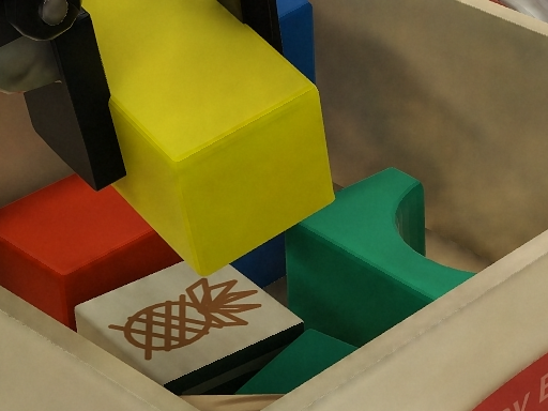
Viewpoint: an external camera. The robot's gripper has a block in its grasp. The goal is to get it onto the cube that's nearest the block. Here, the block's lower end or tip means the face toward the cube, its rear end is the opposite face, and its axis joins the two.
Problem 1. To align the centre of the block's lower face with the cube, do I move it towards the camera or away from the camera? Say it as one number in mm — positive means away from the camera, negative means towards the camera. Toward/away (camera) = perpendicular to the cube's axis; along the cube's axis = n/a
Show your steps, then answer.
Lower end at [176, 147], cube at [188, 312]
Gap along the axis ≈ 23.8 mm
Pushed straight on, it lands at [185, 256]
Its miss has a component of 55.7 px away from the camera
Scale that way ≈ 3.07 px/mm
Offset = 55.7 / 3.07 = 18.1 mm
So: -18.1

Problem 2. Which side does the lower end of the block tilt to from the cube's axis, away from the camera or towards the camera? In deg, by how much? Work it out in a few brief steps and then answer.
If it were straight, the block would be seen about 60° from end-on
It's seen about 46° from end-on
Its rear end leans 60 - 46 = 14° towards the camera, so its lower end points away from the camera
So: 14° away

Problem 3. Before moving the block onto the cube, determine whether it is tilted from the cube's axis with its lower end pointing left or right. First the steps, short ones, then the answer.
Lower end at [176, 147]
20 mm back along its center line: [160, 65]
If it were straight, that would be at [167, 48]
The difference has a component of 8.9 px left
At about 5.79 px/mm, that's 8.9 / 5.79 = 1.5 mm
Its rear end leans asin(1.5 / 20) = 4° that way, so its lower end points right
So: right

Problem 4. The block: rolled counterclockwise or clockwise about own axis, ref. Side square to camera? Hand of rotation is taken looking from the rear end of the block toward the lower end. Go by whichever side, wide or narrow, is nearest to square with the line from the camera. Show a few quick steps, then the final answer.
Across its lower end, its midline runs from [108, 185] to [241, 110]
Square to the camera, that would run from [96, 162] to [255, 132]
So it's rolled about 26° counterclockwise
So: counterclockwise
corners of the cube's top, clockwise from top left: [70, 304], [212, 245], [307, 320], [161, 386]
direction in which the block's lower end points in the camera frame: [0.05, 0.65, 0.76]
